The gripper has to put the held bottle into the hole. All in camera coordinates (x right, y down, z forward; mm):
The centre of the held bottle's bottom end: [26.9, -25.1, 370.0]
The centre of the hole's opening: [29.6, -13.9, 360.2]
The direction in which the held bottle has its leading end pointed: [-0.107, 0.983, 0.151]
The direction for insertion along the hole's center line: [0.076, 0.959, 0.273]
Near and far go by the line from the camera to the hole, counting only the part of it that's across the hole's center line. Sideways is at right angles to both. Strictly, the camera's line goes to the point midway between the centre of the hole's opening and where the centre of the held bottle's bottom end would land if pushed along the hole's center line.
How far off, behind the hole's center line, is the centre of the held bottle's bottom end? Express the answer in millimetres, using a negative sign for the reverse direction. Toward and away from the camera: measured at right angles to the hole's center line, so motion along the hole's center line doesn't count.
12.4
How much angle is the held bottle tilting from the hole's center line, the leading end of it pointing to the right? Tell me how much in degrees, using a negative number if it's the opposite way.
-10
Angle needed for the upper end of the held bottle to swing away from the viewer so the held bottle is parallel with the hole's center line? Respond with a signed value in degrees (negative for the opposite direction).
-8
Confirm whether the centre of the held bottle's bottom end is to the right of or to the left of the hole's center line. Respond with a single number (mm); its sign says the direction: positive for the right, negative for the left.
-2.9
